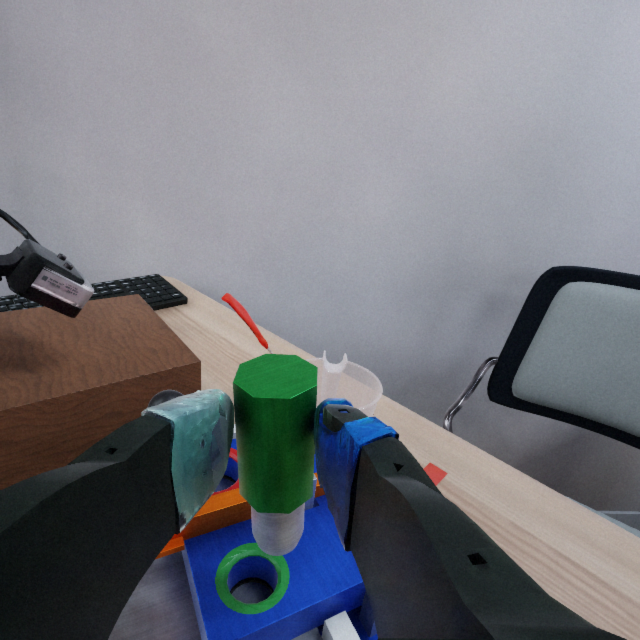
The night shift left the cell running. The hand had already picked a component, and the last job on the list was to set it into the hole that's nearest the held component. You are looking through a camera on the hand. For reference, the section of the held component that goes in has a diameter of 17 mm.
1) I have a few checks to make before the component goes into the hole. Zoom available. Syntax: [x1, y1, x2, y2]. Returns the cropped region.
[140, 330, 450, 640]
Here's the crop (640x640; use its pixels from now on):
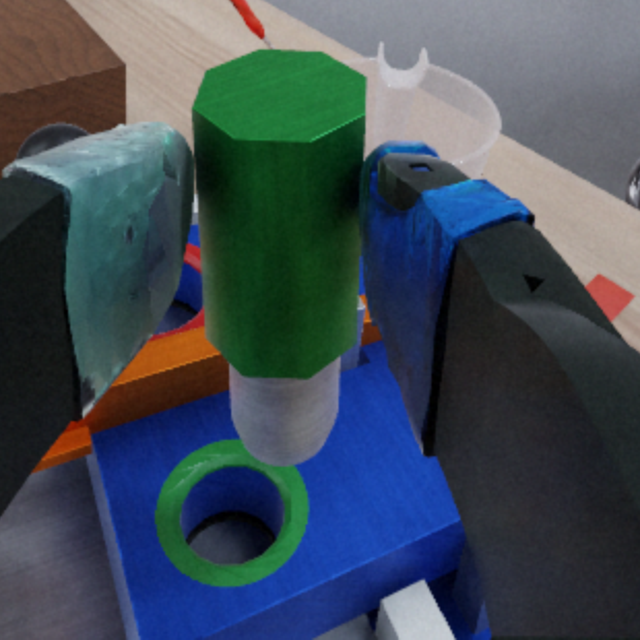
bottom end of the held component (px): (285, 426)
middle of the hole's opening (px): (233, 507)
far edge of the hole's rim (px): (239, 455)
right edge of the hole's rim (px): (289, 509)
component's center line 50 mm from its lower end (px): (283, 174)
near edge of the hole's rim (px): (227, 564)
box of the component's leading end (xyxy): [238, 387, 331, 469]
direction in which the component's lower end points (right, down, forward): [-0.04, 0.91, 0.42]
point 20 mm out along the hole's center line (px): (238, 429)
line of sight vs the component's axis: 38 degrees
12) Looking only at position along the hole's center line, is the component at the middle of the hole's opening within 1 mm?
no
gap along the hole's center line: 27.3 mm
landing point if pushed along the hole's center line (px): (274, 534)
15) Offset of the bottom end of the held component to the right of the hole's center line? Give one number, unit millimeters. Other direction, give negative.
7.6
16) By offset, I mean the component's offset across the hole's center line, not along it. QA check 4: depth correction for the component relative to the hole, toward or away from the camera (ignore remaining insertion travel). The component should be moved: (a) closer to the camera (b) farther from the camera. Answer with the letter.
b
